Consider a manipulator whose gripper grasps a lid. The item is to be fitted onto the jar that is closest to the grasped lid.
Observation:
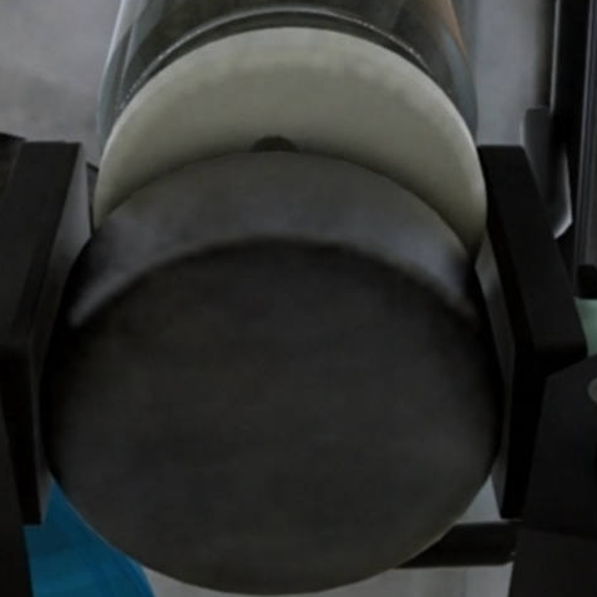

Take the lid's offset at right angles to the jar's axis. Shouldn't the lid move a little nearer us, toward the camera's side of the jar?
Yes
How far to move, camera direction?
12.0 mm toward the camera.
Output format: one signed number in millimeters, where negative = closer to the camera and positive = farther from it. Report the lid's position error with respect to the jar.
12.0
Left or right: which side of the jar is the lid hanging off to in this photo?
left
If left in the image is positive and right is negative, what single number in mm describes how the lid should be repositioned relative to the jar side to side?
-2.0 mm
